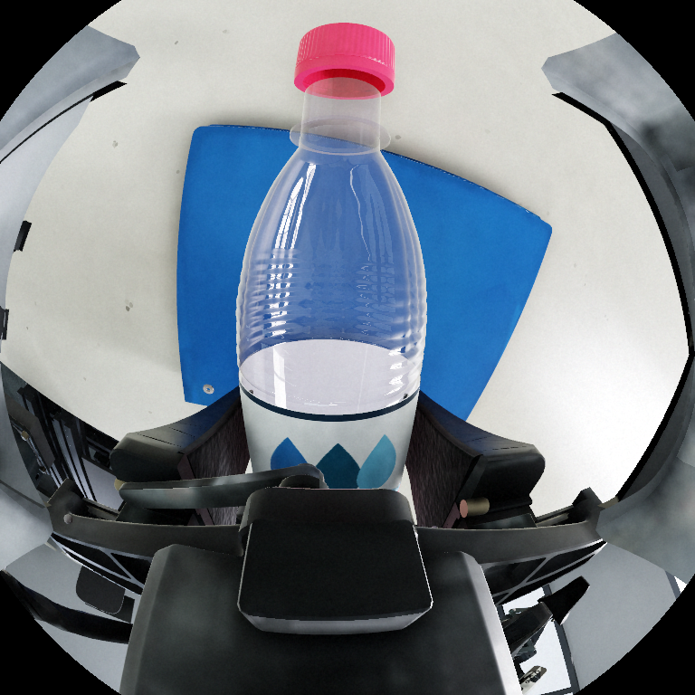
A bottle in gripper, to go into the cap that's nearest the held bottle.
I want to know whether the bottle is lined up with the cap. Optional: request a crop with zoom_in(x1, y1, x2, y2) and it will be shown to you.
zoom_in(180, 30, 480, 330)
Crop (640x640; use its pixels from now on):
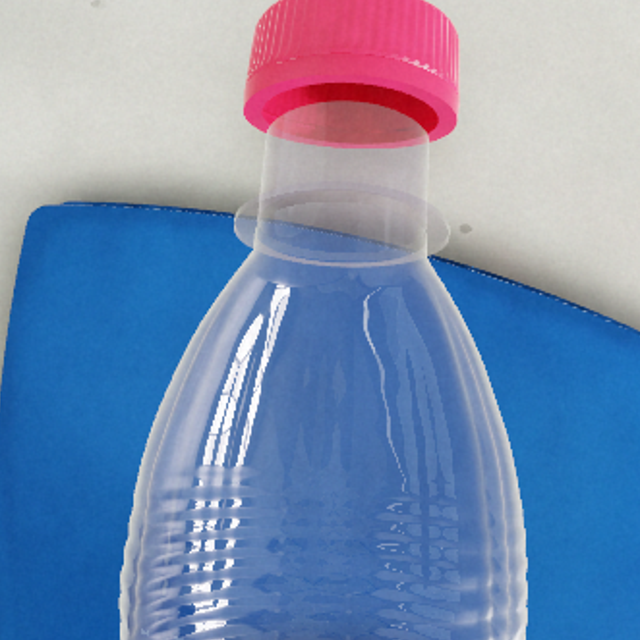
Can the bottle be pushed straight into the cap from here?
No. Swing the bottle's tail end 11° away from the viewer, pivoting on its leading end. Shift the bottle 5 mm toward the viewer. Then push it straight in.
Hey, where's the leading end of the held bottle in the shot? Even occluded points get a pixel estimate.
(347, 142)
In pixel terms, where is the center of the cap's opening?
(350, 116)
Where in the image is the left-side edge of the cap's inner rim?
(261, 114)
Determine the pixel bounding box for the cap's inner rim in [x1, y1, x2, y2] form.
[261, 82, 438, 144]
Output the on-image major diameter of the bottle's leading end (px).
163 px
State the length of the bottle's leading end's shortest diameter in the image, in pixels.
75 px
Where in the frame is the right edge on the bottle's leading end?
(428, 149)
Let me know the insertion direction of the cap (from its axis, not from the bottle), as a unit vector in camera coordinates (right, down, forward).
[0.06, -0.87, -0.49]
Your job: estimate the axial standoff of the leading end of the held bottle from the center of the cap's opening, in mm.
3 mm
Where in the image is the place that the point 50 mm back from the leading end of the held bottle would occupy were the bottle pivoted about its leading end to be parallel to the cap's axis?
(328, 434)
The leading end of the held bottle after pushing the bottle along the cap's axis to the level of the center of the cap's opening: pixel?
(348, 127)
